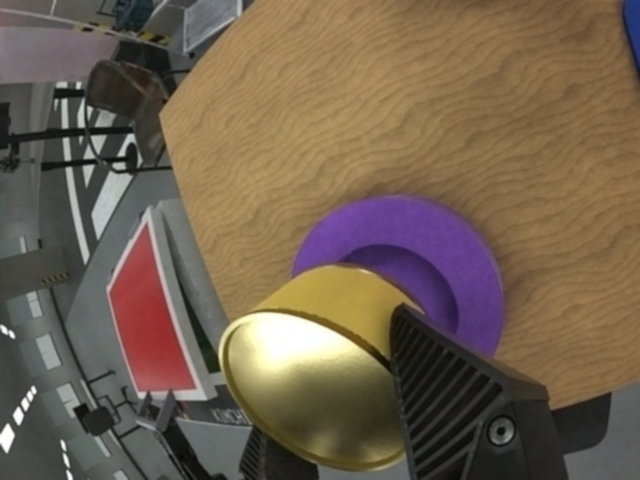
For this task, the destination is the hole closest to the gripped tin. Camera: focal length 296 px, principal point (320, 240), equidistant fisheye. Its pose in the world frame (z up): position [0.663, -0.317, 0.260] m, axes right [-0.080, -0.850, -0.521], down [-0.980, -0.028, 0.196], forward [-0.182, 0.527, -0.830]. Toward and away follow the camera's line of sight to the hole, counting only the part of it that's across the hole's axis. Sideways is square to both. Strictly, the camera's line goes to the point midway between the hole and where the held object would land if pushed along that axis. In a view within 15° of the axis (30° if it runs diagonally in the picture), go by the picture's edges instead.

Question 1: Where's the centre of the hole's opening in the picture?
(384, 316)
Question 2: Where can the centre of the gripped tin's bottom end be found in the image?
(350, 343)
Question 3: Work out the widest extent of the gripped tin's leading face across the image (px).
170
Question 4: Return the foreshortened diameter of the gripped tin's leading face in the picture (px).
130
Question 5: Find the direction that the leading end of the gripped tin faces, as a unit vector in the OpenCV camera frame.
[0.45, -0.29, 0.85]
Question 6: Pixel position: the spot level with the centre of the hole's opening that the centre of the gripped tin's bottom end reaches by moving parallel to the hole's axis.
(379, 311)
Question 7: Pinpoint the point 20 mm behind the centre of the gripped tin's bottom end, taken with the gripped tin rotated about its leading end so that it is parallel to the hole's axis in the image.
(327, 368)
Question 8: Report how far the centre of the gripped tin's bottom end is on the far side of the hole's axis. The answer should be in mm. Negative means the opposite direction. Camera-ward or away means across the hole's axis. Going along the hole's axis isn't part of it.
-0.4
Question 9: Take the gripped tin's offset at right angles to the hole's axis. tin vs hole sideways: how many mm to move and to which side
3.8 mm, right
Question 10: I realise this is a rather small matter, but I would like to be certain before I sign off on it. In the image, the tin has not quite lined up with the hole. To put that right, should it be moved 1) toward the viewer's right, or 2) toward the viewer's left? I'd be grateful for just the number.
1
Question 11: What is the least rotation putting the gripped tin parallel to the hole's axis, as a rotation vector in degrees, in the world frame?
[-4, 5, 0]
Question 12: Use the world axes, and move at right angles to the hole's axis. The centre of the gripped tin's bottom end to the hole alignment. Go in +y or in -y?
-y
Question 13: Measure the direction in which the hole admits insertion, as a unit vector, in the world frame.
[0.00, 0.00, -1.00]
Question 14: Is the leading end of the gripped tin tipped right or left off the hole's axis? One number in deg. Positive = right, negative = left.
-6.4
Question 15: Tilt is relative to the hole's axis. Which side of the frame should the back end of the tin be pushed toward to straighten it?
Left
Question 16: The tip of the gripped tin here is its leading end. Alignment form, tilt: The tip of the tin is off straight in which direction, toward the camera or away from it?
The tip is off straight by 1.8° toward the camera.
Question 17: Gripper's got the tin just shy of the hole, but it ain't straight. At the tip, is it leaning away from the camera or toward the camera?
Toward
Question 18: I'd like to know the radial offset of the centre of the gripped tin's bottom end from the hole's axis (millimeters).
3.8
